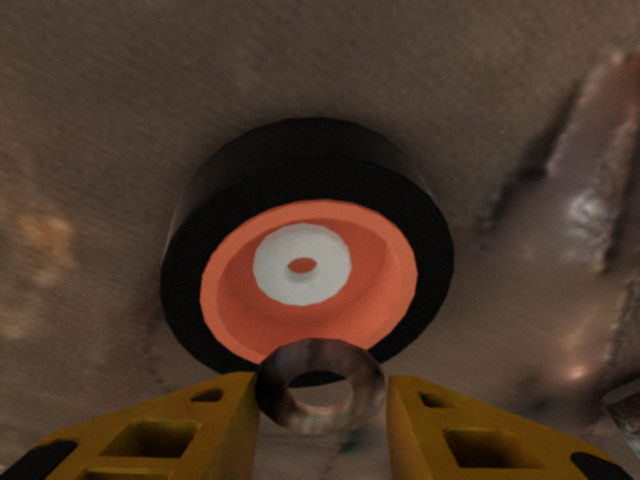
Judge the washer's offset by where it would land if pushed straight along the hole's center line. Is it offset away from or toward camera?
Away
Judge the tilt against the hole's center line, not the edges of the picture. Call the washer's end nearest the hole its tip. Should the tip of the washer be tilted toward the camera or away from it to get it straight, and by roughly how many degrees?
Toward the camera, 7°
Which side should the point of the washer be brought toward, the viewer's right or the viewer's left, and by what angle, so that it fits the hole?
The viewer's left, 7°
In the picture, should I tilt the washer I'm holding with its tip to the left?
Yes
